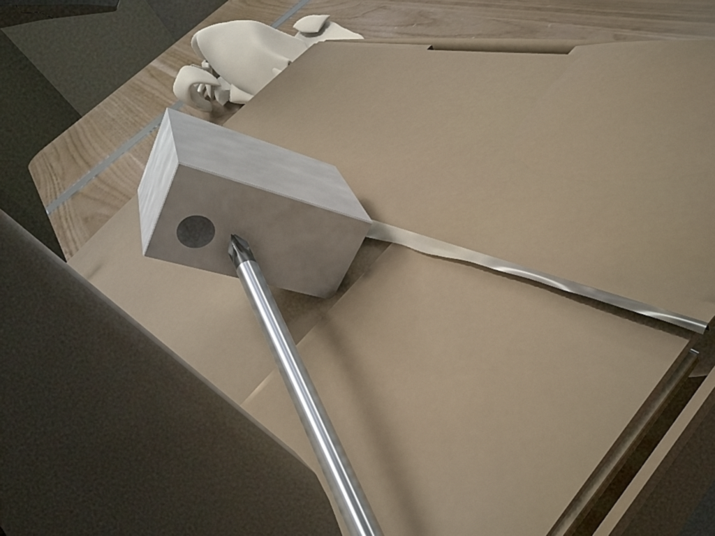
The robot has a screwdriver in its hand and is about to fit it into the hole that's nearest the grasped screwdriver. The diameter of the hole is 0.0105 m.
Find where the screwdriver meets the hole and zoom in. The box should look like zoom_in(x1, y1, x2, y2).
zoom_in(120, 150, 320, 350)
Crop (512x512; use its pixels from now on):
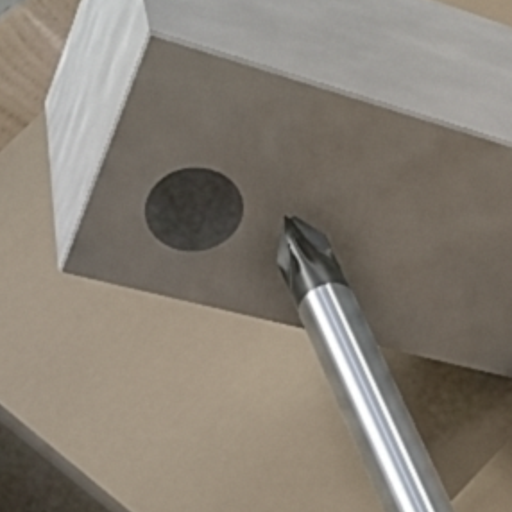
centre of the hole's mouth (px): [194, 209]
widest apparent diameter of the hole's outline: 99 px
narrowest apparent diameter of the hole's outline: 83 px
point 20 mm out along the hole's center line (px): [215, 308]
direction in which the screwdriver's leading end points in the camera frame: [-0.40, -0.66, 0.63]
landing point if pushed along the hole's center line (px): [285, 208]
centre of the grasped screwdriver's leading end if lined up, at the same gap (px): [197, 221]
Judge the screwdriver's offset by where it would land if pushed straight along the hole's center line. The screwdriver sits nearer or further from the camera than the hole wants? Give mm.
Further, 2.5 mm.
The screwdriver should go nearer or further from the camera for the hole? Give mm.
Nearer, 2.5 mm.
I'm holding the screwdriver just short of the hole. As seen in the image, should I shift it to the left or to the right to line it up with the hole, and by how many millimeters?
To the left, 9.5 mm
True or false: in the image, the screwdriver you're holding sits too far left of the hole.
False
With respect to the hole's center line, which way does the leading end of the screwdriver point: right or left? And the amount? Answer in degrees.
left, 5 degrees
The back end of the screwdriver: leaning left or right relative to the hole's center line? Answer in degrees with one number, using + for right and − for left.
5
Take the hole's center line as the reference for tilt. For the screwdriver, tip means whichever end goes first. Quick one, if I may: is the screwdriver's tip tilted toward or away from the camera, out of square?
Toward
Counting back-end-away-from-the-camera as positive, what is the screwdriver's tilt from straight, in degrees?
12 degrees
